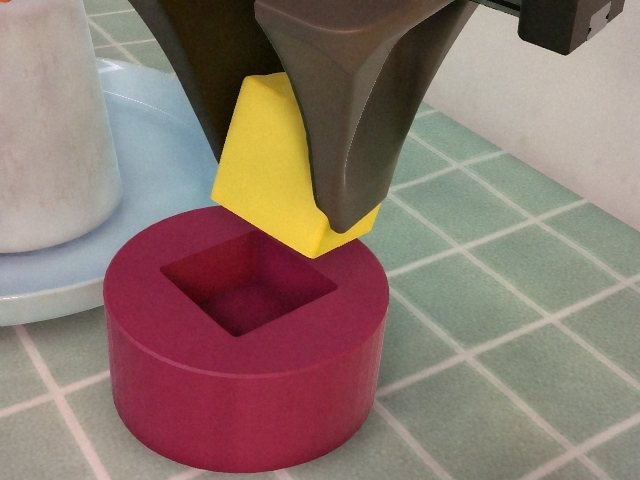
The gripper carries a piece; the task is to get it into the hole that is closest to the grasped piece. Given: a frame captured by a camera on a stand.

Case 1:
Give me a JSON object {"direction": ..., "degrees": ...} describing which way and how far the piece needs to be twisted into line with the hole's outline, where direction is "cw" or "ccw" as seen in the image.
{"direction": "cw", "degrees": 16}

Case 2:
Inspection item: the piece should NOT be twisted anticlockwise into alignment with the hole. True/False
True

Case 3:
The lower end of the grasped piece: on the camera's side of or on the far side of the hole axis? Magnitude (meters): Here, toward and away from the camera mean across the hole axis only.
0.006 m to the far side

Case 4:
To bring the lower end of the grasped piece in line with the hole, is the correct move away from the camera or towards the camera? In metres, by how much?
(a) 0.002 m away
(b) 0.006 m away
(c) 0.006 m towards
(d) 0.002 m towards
c

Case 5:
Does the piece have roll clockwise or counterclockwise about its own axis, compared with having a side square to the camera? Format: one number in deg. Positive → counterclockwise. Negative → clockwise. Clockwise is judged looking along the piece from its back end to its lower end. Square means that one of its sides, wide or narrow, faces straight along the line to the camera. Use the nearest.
-25

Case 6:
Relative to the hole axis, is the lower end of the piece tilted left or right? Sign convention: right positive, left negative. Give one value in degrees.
-15

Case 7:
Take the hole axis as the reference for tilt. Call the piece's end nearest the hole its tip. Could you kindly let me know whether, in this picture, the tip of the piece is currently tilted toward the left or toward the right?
The tip is tilted toward the left.

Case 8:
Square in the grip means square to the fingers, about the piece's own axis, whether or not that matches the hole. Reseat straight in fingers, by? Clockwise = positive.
+9°

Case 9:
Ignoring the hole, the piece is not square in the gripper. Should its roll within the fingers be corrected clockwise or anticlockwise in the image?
Clockwise

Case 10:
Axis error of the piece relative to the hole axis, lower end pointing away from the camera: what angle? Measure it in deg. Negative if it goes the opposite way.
-8
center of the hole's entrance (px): (248, 278)
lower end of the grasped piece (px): (292, 214)
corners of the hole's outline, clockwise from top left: (156, 269), (259, 227), (340, 287), (234, 339)
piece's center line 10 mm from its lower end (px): (304, 182)
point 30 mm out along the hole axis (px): (251, 186)
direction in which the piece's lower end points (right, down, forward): [-0.32, 0.85, 0.42]
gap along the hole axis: 0.018 m
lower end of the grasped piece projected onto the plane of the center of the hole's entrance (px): (289, 267)
